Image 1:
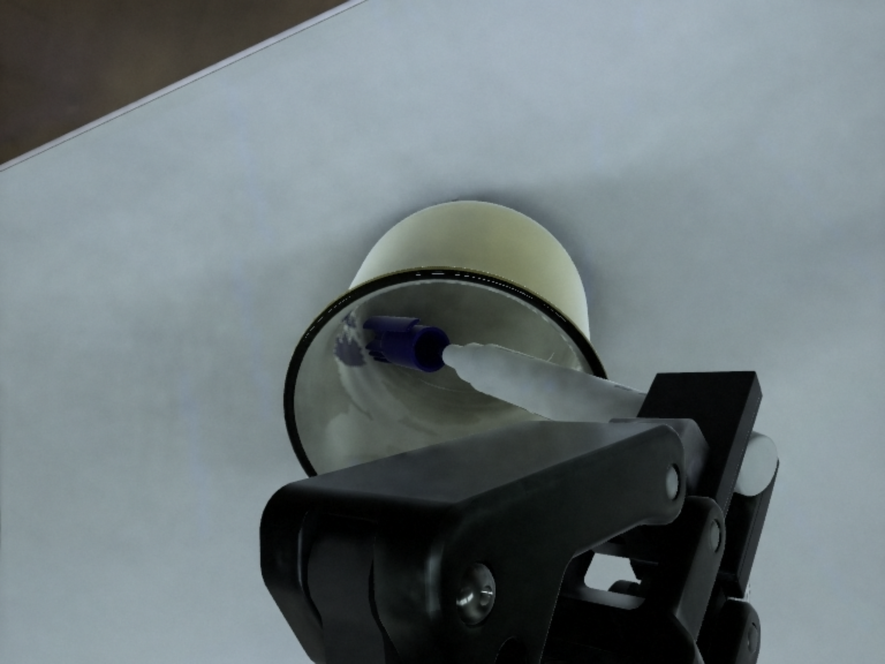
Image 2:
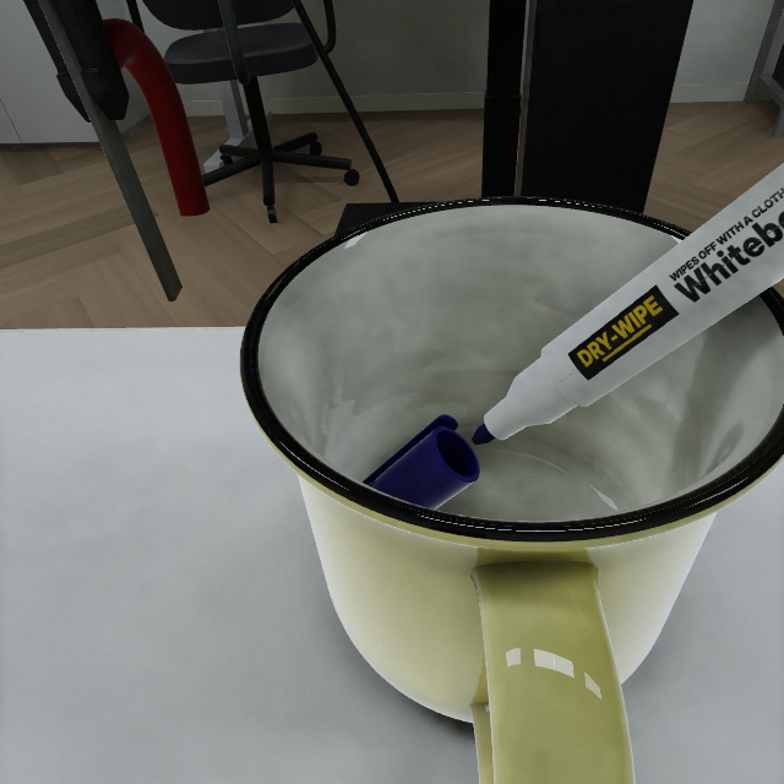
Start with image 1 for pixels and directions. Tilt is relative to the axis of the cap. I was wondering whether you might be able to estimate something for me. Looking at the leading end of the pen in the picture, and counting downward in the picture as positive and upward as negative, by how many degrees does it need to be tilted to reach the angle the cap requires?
+5.8°
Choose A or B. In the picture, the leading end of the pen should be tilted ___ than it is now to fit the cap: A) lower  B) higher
A
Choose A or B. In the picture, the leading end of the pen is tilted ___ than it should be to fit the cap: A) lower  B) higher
B
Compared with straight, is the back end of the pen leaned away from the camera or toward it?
Away from the camera
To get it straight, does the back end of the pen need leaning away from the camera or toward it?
Toward the camera
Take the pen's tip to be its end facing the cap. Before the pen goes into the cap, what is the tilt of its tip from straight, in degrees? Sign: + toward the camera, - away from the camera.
+1.9°
